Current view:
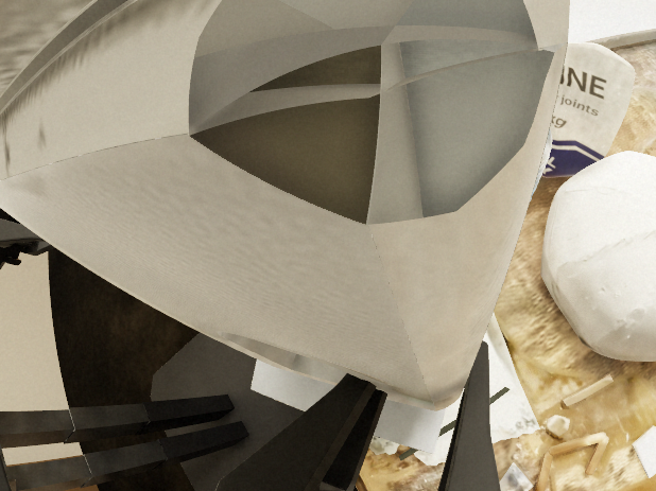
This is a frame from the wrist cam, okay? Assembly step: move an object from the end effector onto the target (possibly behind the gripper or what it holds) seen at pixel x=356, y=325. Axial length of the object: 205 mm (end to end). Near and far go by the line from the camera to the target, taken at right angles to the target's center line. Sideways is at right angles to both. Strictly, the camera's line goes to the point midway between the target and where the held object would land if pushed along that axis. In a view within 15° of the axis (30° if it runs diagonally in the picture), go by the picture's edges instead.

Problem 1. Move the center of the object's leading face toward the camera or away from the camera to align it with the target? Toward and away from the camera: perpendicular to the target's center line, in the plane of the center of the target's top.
Away
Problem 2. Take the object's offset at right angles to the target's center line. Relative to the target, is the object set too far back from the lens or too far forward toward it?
Too far forward toward the lens, 8.9 mm.
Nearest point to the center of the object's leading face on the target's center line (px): [344, 320]
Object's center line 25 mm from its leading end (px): [369, 272]
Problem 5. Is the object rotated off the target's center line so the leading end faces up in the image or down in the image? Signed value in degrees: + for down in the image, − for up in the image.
+11
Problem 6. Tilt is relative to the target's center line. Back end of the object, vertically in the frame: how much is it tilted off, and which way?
11°, up
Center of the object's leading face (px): [379, 293]
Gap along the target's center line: 24.9 mm
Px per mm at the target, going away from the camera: 1.6
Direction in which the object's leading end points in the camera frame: [0.16, 0.35, 0.92]
